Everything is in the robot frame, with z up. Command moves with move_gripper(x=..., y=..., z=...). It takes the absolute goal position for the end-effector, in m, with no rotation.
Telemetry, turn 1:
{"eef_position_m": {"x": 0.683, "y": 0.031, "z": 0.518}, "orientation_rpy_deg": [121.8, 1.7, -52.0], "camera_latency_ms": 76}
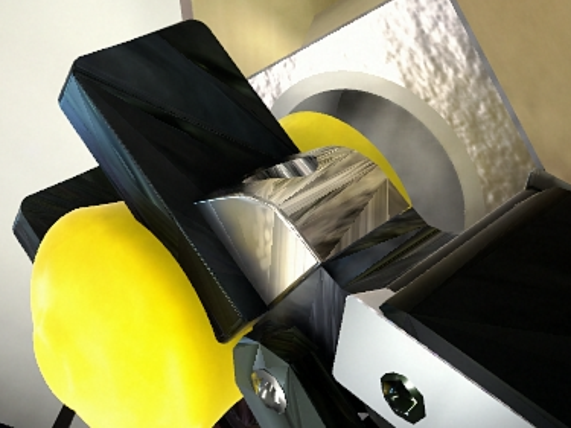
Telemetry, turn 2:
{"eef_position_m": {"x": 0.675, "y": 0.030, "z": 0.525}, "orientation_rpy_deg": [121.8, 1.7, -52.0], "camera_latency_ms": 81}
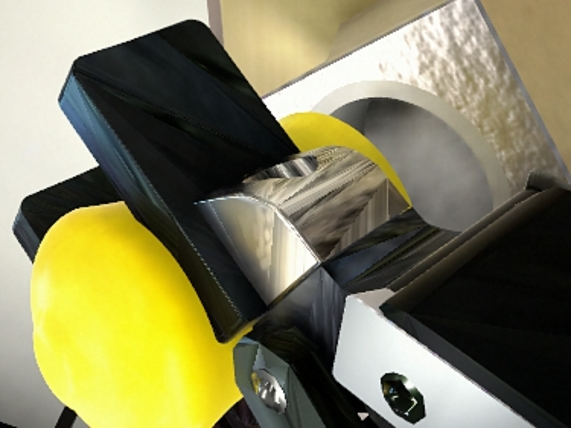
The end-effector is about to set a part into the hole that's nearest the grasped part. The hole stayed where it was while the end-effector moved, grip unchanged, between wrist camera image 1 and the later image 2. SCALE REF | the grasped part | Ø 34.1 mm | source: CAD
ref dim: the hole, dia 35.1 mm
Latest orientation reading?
[121.8, 1.7, -52.0]

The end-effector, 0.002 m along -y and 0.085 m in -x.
move_gripper(x=0.590, y=0.028, z=0.525)

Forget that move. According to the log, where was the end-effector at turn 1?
{"x": 0.683, "y": 0.031, "z": 0.518}

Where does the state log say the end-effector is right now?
{"x": 0.675, "y": 0.030, "z": 0.525}
